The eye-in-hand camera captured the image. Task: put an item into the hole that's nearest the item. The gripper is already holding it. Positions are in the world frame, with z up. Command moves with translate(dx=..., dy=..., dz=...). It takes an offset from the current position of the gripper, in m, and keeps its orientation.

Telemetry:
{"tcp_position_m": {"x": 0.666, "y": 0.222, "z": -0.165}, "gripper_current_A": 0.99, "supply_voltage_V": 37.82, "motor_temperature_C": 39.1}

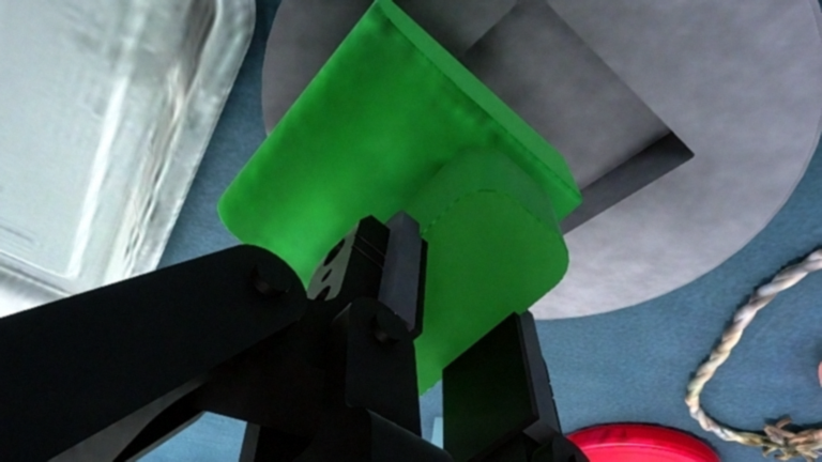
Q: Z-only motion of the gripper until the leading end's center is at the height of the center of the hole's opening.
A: translate(dx=0.000, dy=0.000, dz=-0.018)
